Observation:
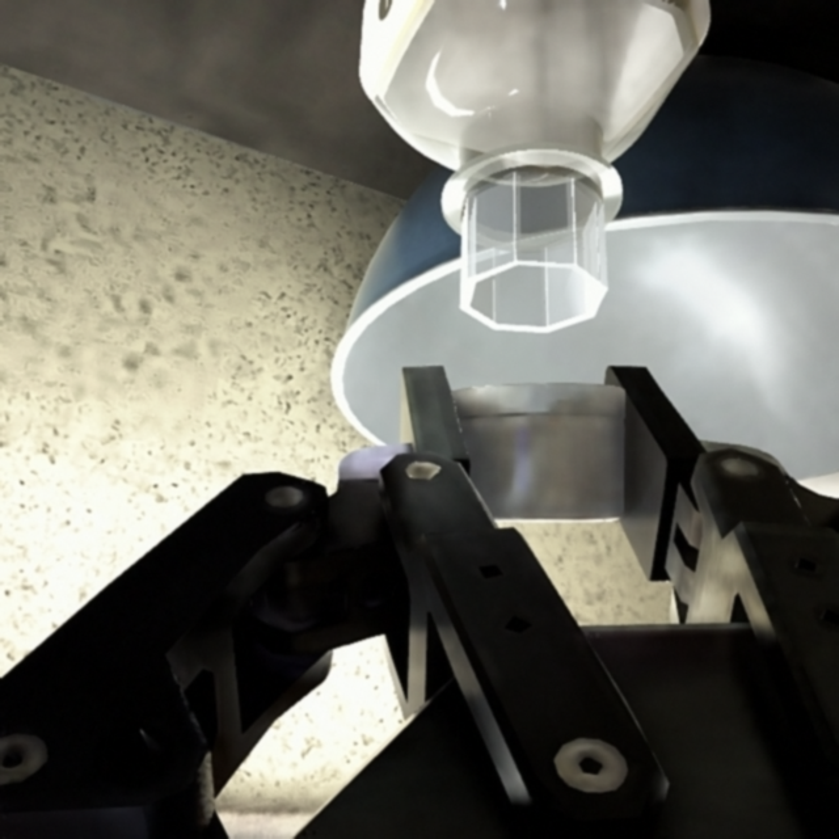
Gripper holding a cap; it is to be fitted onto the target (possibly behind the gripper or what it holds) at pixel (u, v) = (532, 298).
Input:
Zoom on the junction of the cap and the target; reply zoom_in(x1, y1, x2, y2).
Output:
zoom_in(310, 160, 710, 560)
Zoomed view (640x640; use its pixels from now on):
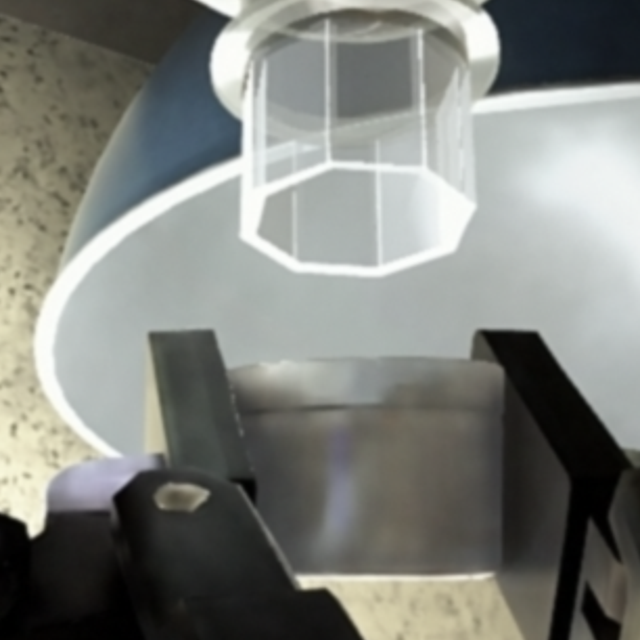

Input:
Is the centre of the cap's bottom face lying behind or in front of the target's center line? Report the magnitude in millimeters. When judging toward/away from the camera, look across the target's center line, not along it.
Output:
0 mm

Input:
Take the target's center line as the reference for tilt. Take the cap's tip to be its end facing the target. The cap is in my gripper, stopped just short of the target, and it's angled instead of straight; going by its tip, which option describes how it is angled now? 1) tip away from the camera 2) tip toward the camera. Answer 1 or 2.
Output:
2

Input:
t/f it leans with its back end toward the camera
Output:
false

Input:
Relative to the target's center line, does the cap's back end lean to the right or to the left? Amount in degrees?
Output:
0 degrees

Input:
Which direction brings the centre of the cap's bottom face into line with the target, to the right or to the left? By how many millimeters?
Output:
0 mm
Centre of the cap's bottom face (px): (354, 373)
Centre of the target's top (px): (355, 222)
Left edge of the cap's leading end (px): (206, 376)
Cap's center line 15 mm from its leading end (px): (357, 514)
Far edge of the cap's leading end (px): (354, 388)
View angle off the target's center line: 61 degrees
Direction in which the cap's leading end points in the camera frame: [-0.01, -1.00, 0.08]
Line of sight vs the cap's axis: 84 degrees
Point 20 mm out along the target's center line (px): (357, 388)
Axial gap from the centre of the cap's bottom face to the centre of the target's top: 18 mm
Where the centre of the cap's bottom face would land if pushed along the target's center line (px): (352, 222)
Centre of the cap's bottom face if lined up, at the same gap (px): (357, 373)
